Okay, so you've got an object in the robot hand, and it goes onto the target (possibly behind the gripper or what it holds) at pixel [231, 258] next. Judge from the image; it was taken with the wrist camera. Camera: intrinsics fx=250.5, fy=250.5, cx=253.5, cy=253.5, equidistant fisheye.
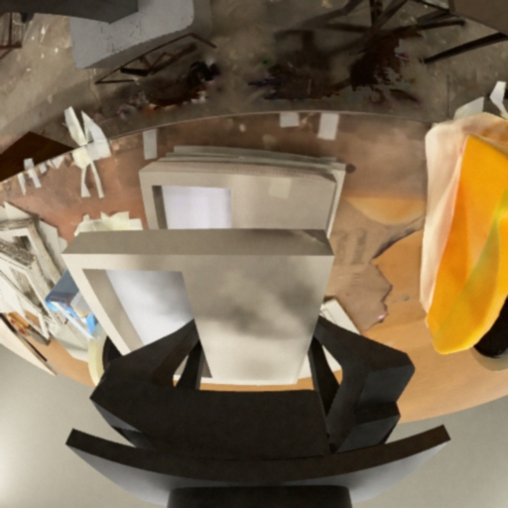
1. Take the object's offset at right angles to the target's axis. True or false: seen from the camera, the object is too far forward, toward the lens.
False
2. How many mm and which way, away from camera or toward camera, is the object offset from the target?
13.2 mm away from the camera.
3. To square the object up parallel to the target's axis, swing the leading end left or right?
right
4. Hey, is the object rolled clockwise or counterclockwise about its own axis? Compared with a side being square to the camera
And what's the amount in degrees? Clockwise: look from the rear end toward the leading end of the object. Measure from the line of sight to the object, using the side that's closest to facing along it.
15° counterclockwise
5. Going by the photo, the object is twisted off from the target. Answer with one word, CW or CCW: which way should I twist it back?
CW
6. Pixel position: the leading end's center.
[203, 314]
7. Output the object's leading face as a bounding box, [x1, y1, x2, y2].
[79, 229, 324, 362]
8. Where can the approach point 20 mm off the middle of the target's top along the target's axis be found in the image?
[224, 277]
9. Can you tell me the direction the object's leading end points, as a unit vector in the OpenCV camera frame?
[0.01, -0.61, 0.79]
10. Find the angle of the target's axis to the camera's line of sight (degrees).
39
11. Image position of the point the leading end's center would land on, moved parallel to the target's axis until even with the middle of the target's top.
[220, 269]
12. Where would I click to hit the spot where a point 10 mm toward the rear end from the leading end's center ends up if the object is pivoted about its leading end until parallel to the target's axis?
[199, 327]
